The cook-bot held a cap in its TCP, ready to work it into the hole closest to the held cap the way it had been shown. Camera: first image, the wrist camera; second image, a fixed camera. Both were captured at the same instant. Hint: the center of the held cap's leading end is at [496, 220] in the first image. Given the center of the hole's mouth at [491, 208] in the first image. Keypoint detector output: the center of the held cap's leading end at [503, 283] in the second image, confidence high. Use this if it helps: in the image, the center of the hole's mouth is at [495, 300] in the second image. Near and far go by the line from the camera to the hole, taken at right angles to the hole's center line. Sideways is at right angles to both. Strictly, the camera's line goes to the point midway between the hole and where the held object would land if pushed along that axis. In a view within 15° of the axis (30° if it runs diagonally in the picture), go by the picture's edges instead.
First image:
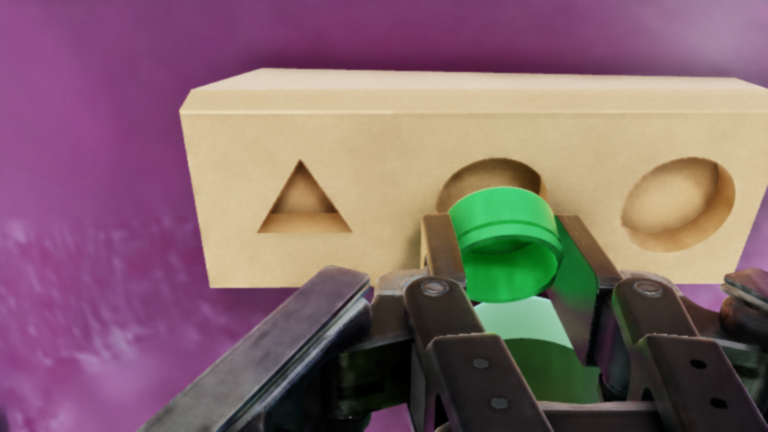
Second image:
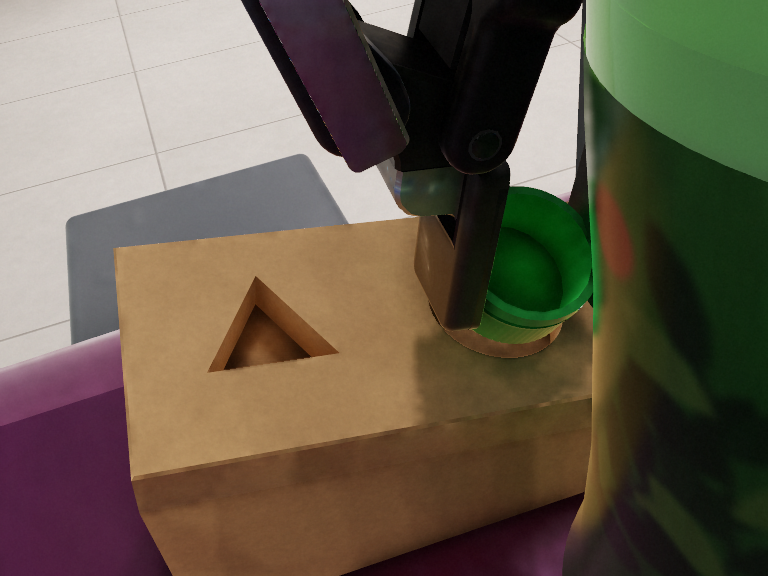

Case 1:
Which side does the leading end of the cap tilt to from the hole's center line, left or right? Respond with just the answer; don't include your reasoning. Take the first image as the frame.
right

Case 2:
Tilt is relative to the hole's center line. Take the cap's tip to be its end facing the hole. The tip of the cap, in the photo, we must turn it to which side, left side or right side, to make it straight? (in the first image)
left
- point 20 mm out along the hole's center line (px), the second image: [519, 239]
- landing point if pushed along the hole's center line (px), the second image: [496, 300]
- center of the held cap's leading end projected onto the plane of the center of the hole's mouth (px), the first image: [492, 208]
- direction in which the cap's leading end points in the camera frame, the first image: [-0.01, -0.77, 0.64]
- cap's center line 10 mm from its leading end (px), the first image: [501, 250]
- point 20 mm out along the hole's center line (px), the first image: [505, 251]
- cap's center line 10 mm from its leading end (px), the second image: [519, 264]

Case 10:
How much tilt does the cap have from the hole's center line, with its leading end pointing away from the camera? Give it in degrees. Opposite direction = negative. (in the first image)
-16
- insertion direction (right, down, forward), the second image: [-0.13, 0.64, 0.76]
